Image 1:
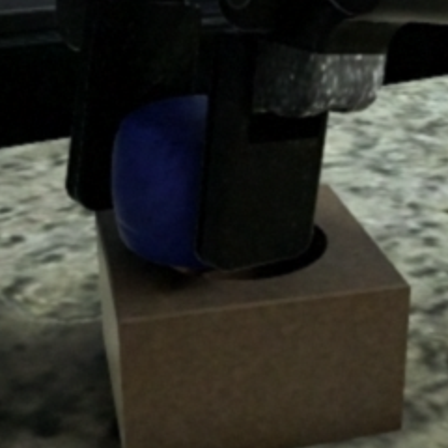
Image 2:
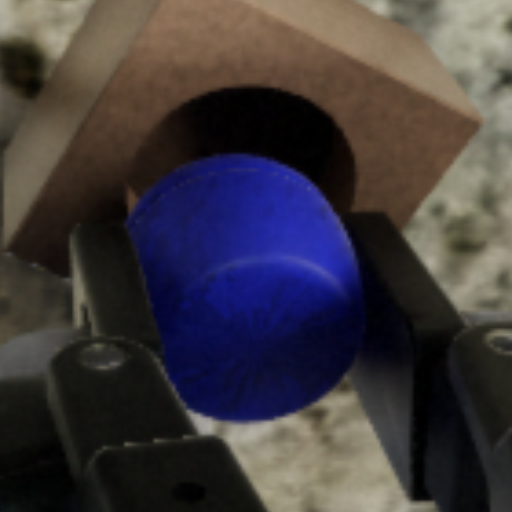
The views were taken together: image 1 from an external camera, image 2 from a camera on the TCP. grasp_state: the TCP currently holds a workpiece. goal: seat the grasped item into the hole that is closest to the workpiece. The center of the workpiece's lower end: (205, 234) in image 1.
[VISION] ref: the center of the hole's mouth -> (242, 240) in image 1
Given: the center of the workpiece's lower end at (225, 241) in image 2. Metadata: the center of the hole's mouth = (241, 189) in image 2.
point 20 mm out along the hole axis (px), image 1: (241, 140)
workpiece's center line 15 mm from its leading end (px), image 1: (202, 157)
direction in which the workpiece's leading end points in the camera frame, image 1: [-0.04, 0.92, 0.39]
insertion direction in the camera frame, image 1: [-0.05, 0.93, 0.37]
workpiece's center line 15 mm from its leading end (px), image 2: (243, 306)
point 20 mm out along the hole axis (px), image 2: (267, 269)
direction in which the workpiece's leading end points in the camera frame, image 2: [-0.02, -0.43, 0.90]
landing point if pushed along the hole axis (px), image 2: (222, 231)
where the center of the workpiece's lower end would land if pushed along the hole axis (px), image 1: (205, 247)

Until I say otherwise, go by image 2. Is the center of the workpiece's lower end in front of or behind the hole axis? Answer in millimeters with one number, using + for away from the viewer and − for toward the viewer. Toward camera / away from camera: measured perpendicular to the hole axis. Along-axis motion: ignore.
5.8

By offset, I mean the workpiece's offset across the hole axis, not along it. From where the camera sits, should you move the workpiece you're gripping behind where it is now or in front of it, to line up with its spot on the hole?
In front
